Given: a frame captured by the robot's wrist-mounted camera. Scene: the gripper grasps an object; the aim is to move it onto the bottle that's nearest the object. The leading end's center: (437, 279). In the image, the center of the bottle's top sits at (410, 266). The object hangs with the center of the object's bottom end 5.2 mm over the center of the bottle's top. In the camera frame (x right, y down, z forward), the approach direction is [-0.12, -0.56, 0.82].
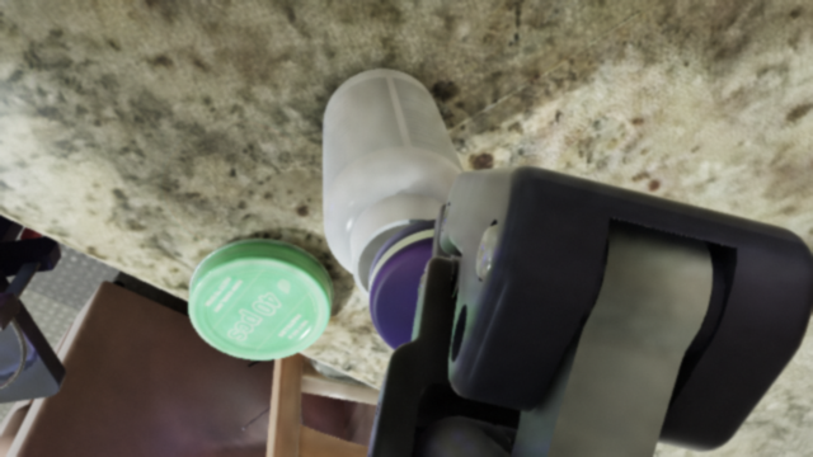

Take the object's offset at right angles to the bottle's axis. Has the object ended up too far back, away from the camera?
Yes
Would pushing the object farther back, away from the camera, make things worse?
Yes
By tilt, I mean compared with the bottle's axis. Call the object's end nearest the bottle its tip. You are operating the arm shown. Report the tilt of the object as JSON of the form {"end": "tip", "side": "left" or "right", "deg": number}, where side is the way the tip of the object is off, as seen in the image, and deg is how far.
{"end": "tip", "side": "right", "deg": 2}
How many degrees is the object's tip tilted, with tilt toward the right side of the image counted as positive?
2°
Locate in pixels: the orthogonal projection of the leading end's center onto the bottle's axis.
(412, 278)
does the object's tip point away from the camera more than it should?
yes
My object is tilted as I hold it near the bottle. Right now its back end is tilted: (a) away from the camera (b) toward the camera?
b
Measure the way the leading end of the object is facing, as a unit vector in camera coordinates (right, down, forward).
[-0.06, -0.45, 0.89]
